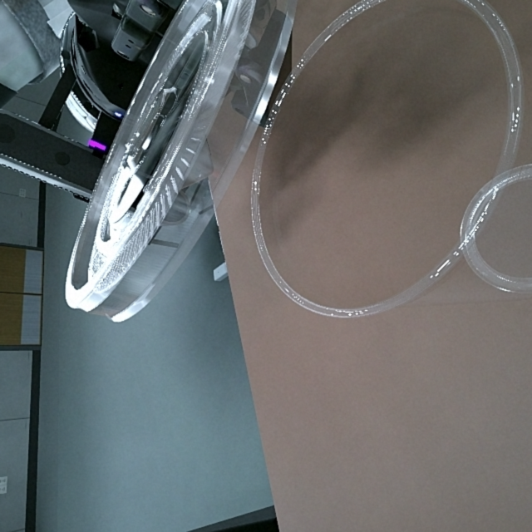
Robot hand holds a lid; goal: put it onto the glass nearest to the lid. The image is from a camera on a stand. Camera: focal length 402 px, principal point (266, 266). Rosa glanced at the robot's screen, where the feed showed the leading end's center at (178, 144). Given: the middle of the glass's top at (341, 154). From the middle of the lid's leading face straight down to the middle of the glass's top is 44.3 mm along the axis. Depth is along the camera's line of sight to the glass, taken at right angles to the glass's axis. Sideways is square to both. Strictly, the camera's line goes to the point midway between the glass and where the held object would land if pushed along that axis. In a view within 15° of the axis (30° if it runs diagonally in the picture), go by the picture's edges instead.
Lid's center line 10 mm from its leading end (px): (144, 125)
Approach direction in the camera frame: [0.79, 0.12, 0.60]
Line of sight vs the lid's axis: 78.0°
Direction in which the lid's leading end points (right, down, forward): [0.79, 0.35, 0.50]
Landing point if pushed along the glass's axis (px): (298, 183)
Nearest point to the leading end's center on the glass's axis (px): (215, 102)
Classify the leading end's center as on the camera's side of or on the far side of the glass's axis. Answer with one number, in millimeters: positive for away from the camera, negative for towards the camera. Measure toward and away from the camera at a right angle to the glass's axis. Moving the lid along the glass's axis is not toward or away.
15
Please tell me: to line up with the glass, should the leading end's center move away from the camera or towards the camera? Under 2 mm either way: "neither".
Towards
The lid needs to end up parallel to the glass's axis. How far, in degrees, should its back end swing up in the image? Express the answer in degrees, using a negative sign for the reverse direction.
-10.7
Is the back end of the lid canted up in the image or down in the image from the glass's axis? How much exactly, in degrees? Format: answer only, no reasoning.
Up, 10.7°
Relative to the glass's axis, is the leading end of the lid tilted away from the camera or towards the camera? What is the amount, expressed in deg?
Towards, 9.8°
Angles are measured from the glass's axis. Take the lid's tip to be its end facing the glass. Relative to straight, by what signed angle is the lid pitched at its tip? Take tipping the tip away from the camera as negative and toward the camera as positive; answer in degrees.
+9.8°
